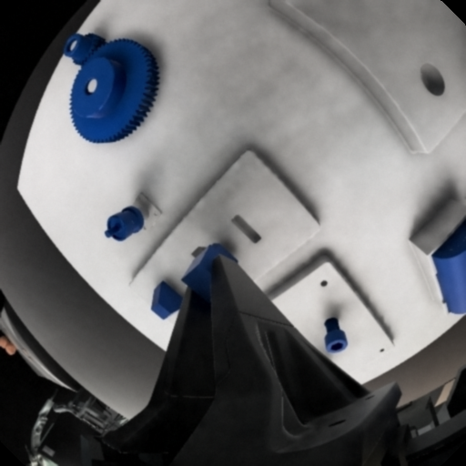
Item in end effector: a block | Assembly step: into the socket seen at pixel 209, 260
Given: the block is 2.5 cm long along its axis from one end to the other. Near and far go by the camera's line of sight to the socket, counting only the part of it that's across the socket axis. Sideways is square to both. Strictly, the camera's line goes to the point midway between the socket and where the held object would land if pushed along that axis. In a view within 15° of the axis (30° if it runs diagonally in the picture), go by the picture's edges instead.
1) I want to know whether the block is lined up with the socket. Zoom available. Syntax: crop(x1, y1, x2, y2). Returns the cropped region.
crop(170, 200, 280, 310)
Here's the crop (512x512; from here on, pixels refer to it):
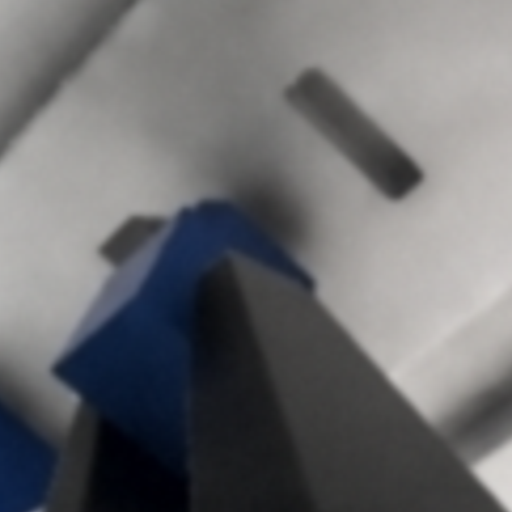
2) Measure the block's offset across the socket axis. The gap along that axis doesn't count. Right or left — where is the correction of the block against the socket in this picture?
Left
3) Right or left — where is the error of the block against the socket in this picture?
Right
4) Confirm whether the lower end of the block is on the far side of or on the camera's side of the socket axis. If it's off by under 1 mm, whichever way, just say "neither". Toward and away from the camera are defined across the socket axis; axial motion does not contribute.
camera's side
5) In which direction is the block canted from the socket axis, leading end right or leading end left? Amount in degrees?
left, 2 deg
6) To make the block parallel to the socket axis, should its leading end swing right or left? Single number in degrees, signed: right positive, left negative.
2
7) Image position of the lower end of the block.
[246, 263]
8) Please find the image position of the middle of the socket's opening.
[181, 280]
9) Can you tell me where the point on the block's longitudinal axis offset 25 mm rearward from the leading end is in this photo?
[186, 412]
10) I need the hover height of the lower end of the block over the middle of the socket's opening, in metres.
0.0047 m
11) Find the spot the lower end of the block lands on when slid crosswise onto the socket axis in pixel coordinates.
[169, 301]
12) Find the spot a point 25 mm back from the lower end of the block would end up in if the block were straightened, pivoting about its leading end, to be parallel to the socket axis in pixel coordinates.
[182, 404]
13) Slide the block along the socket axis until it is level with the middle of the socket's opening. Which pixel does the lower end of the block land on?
[256, 243]
